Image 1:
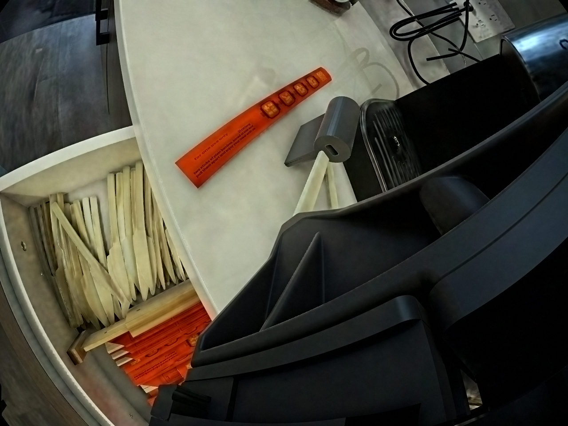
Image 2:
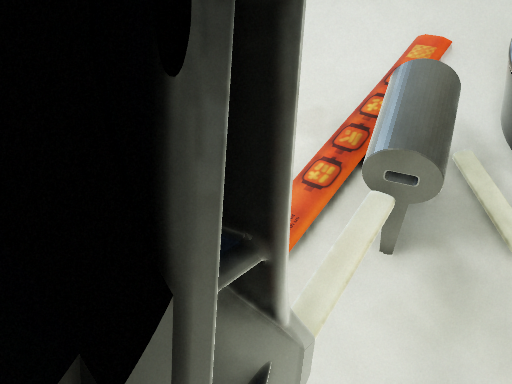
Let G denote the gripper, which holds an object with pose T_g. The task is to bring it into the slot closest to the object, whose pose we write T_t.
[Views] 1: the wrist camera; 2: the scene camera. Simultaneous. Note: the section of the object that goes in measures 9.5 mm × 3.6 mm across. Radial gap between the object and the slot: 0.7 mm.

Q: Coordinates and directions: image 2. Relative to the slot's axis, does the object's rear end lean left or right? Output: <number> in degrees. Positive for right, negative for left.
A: -11
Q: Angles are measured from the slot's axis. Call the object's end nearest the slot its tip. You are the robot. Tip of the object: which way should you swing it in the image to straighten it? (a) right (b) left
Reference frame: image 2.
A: b
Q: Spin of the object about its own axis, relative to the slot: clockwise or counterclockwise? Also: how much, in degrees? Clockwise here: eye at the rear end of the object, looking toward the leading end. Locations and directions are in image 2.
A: counterclockwise, 1°
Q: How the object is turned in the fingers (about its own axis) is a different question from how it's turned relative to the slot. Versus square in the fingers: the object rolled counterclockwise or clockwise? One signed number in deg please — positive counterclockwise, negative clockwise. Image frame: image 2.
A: -6
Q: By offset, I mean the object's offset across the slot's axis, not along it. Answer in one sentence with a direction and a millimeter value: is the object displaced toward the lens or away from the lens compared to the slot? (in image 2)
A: It is displaced 2 mm away from the lens.
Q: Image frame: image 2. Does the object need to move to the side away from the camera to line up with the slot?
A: No
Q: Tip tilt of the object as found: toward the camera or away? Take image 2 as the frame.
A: As found, the tip is tilted 11° away from the camera.
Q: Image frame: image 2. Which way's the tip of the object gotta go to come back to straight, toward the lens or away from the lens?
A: Toward
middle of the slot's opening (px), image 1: [331, 150]
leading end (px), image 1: [324, 154]
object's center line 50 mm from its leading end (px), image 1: [306, 204]
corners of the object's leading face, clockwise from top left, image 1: [318, 151], [322, 149], [330, 158], [325, 160]
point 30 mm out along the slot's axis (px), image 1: [321, 183]
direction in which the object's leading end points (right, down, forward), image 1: [0.32, -0.71, 0.63]
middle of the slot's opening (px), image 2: [401, 178]
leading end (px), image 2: [383, 195]
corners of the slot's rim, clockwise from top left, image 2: [385, 170], [418, 176], [416, 186], [384, 179]
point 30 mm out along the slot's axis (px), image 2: [383, 249]
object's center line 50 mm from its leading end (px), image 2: [317, 299]
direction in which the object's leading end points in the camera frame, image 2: [0.53, -0.56, 0.64]
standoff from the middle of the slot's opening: 8 mm
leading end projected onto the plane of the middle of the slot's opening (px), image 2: [388, 178]
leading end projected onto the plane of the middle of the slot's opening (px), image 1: [327, 146]
